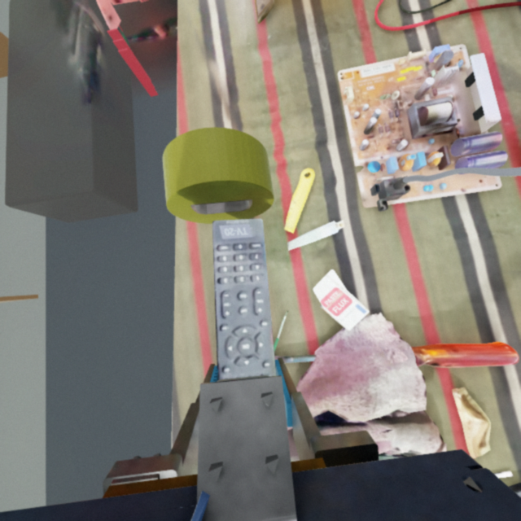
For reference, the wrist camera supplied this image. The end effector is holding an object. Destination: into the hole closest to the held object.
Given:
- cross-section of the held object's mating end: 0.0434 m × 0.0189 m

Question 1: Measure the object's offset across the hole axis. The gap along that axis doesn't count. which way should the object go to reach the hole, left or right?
left
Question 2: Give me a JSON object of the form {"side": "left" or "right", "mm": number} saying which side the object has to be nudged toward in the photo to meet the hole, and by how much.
{"side": "left", "mm": 12}
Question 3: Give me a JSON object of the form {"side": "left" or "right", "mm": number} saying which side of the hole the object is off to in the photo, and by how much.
{"side": "right", "mm": 12}
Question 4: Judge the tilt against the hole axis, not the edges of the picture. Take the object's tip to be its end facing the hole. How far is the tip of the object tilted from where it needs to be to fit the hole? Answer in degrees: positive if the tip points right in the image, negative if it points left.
+3°
